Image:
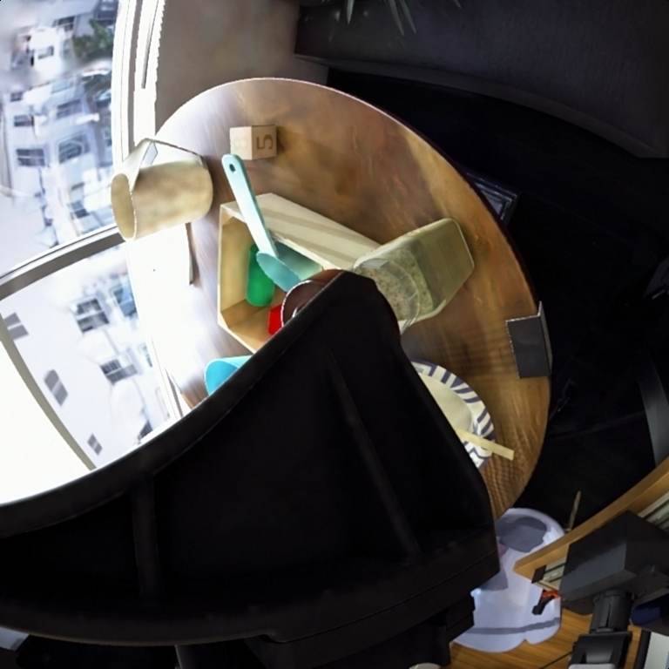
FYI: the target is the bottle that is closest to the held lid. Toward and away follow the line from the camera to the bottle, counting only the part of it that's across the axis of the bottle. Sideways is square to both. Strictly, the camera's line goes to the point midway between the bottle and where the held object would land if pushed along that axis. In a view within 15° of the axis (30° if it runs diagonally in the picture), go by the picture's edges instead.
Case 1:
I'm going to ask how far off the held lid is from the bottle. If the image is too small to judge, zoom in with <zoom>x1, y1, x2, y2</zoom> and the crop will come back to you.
<zoom>220, 160, 480, 420</zoom>
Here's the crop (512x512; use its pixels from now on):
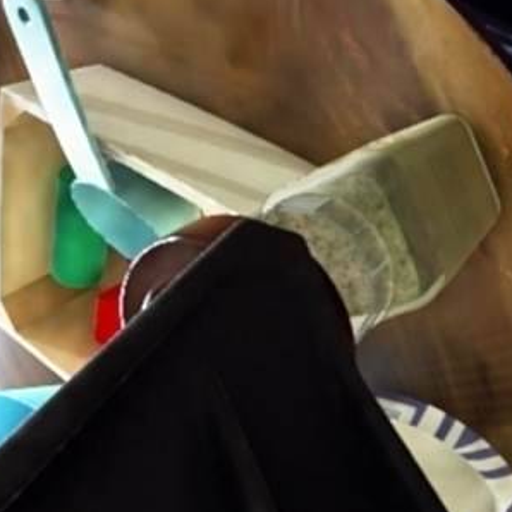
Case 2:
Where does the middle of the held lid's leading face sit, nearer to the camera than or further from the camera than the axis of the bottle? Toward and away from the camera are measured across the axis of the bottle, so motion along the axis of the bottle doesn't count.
nearer
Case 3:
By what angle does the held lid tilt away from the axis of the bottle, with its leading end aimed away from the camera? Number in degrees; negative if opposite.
-1
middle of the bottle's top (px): (300, 283)
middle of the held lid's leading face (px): (248, 326)
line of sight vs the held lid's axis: 45°
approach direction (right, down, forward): [0.57, -0.44, 0.69]
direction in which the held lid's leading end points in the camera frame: [0.58, -0.45, 0.68]
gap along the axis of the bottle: 33.8 mm
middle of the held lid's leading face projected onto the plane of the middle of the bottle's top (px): (329, 263)
